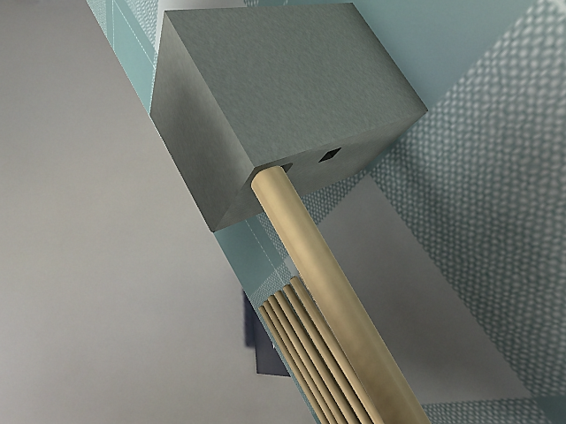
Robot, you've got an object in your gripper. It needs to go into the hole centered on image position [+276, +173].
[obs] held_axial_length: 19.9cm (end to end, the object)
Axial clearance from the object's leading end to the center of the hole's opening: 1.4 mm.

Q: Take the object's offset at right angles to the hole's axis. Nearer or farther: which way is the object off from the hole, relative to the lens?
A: Nearer
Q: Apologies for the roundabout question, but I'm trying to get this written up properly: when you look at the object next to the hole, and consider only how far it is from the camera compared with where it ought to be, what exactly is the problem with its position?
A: It's too close to the camera
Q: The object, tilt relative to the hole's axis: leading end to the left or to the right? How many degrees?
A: 0 deg
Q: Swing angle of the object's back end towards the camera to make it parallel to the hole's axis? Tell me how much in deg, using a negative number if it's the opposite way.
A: -1
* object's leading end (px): [265, 174]
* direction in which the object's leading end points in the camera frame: [-0.48, -0.85, 0.20]
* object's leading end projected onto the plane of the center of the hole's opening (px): [261, 168]
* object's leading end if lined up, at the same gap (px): [280, 179]
